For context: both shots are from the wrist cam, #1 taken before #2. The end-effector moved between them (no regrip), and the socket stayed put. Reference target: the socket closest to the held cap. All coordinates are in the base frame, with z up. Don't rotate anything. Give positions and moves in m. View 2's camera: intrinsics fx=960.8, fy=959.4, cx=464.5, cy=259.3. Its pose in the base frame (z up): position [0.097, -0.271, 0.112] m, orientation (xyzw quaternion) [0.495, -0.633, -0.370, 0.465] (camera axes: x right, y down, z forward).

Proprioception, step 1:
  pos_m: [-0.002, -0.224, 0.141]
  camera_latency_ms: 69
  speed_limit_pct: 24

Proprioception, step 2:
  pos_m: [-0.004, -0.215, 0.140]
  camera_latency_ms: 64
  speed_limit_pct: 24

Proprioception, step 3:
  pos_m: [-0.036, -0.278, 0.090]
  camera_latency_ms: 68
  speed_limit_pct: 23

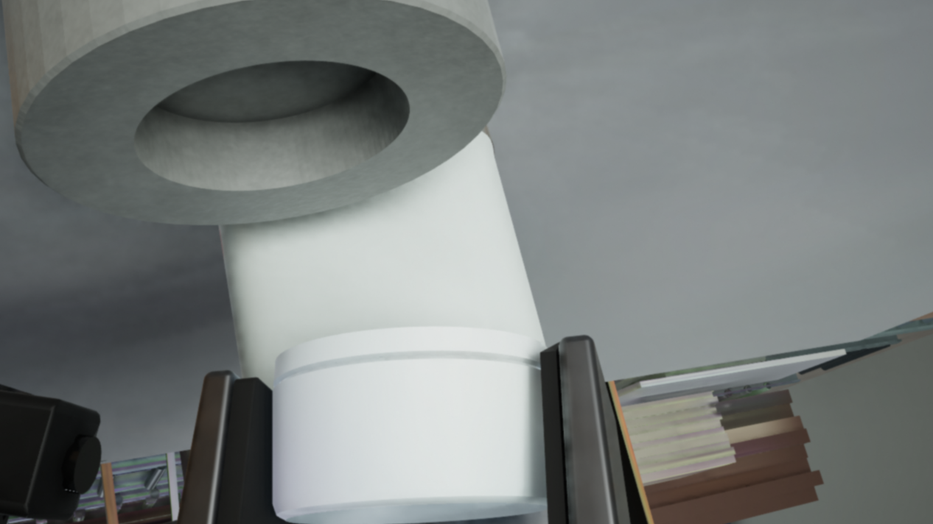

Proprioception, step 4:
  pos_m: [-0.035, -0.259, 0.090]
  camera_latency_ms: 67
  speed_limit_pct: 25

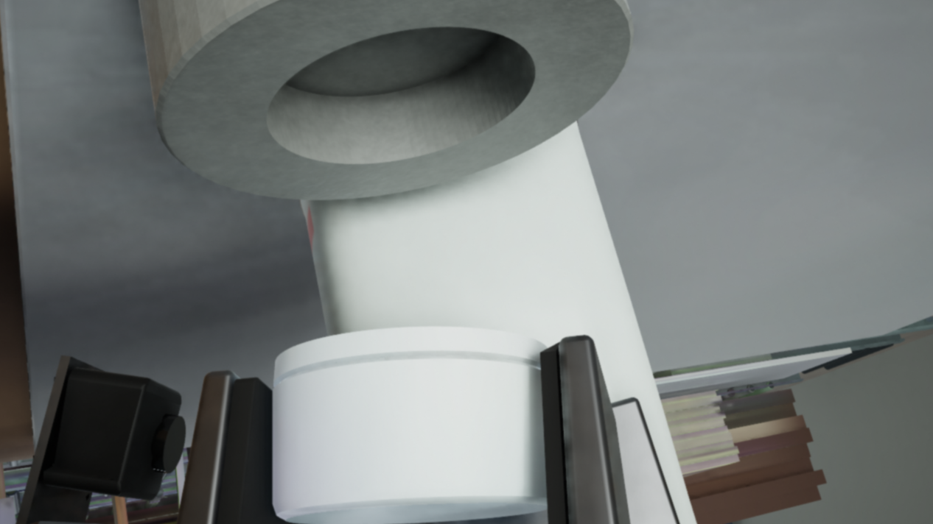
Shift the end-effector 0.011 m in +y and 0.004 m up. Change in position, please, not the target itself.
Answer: [0.000, 0.011, 0.004]
